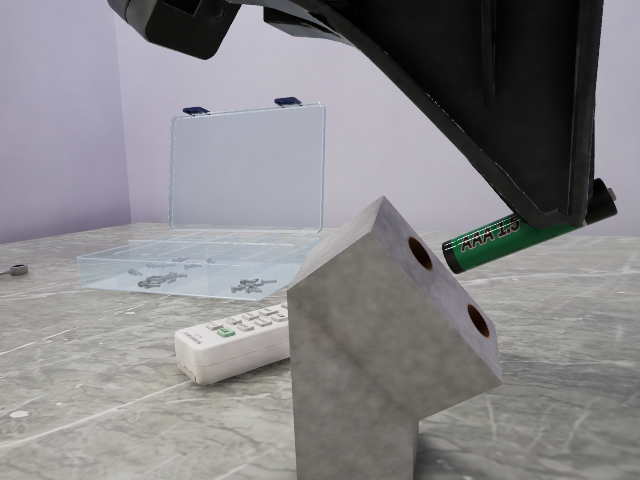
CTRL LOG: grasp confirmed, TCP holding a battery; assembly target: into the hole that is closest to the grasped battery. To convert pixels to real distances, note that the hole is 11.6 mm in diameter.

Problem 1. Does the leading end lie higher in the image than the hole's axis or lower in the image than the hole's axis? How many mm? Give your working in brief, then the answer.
Leading end at [448, 259], hole at [420, 253]
Gap along the axis ≈ 7.5 mm
Pushed straight in, it lands at [427, 271]
Its miss has a component of 19.5 px down in the image
Scale that way ≈ 3.32 px/mm
Offset = 19.5 / 3.32 = 5.9 mm
Answer: Lower, 5.9 mm
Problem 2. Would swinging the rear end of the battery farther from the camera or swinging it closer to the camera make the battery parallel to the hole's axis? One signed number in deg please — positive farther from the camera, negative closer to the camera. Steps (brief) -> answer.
If it were straight, the battery would be seen about 74° from end-on
It's seen about 76° from end-on
Its rear end leans 76 - 74 = 2° farther from the camera, so its leading end points closer to the camera
Answer: -2
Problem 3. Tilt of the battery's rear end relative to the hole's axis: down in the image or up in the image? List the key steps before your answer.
Leading end at [448, 259]
30 mm back along its center line: [554, 217]
If it were straight, that would be at [544, 200]
The difference has a component of 19.9 px down in the image
At about 3.9 px/mm, that's 19.9 / 3.9 = 5.1 mm
Its rear end leans asin(5.1 / 30) = 10° that way, so its leading end points up in the image
Answer: Down
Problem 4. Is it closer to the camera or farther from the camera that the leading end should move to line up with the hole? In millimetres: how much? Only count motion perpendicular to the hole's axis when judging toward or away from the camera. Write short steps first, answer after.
Leading end at [448, 259], hole at [420, 253]
Gap along the axis ≈ 7.5 mm
Pushed straight in, it lands at [427, 271]
Its miss has a component of 4.5 px closer to the camera
Scale that way ≈ 1.08 px/mm
Offset = 4.5 / 1.08 = 4.2 mm
Answer: Farther, 4.2 mm
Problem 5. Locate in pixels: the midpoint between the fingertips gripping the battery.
[519, 220]
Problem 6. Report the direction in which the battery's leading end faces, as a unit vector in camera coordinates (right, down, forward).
[-0.80, 0.39, 0.46]
